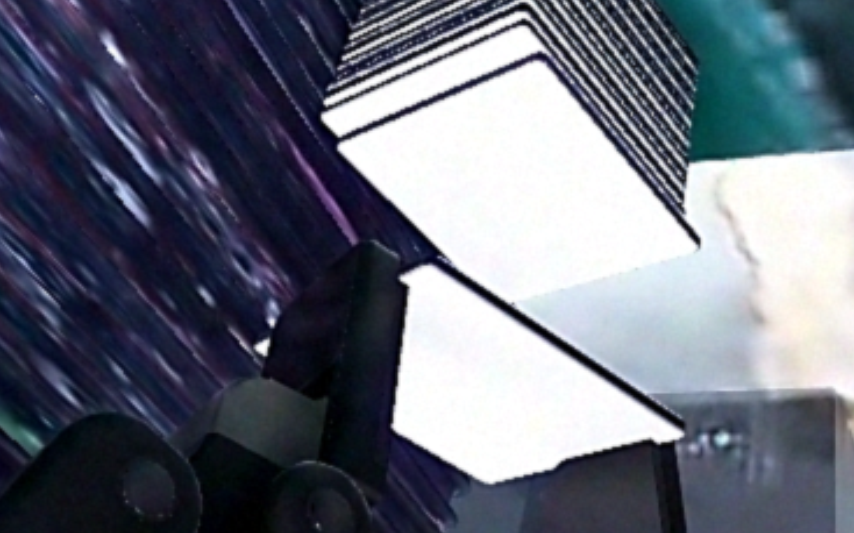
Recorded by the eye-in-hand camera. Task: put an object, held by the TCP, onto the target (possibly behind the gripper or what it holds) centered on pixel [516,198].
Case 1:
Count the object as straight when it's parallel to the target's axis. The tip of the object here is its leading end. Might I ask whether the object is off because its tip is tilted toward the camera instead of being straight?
Yes
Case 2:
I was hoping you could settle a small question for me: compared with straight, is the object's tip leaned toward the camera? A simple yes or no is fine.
Yes
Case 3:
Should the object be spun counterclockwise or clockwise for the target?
Clockwise
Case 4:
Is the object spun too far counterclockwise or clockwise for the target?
Counterclockwise
